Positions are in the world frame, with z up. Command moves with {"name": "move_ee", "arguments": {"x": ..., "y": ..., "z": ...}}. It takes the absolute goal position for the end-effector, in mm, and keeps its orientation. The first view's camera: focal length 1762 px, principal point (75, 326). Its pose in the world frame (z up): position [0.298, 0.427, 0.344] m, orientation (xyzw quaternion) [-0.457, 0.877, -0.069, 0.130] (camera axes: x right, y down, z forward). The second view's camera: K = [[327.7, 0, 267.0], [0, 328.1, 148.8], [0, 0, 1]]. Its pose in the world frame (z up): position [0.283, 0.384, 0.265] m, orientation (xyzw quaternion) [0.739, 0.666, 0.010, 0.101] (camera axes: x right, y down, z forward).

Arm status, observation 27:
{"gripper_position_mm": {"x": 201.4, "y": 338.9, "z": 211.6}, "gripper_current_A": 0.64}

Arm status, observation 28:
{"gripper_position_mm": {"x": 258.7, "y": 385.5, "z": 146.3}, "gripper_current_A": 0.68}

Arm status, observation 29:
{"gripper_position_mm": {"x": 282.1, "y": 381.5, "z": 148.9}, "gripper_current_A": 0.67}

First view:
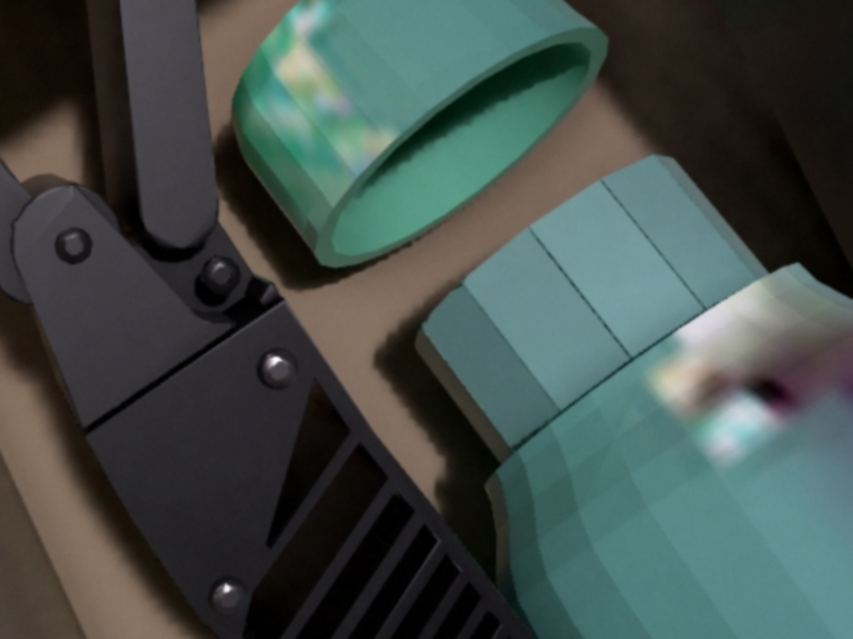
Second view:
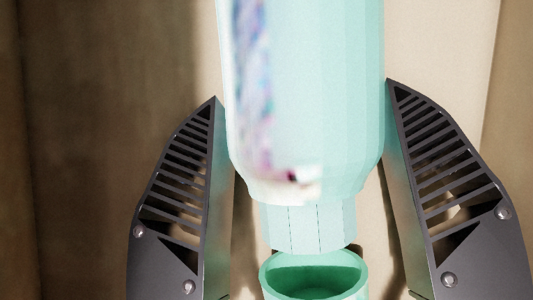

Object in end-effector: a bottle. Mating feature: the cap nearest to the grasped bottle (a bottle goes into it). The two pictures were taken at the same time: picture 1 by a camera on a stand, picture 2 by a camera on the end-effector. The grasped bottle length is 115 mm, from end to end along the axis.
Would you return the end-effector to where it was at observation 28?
{"name": "move_ee", "arguments": {"x": 258.7, "y": 385.5, "z": 146.3}}
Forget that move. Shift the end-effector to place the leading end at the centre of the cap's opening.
{"name": "move_ee", "arguments": {"x": 297.0, "y": 381.1, "z": 148.0}}
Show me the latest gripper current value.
0.67 A
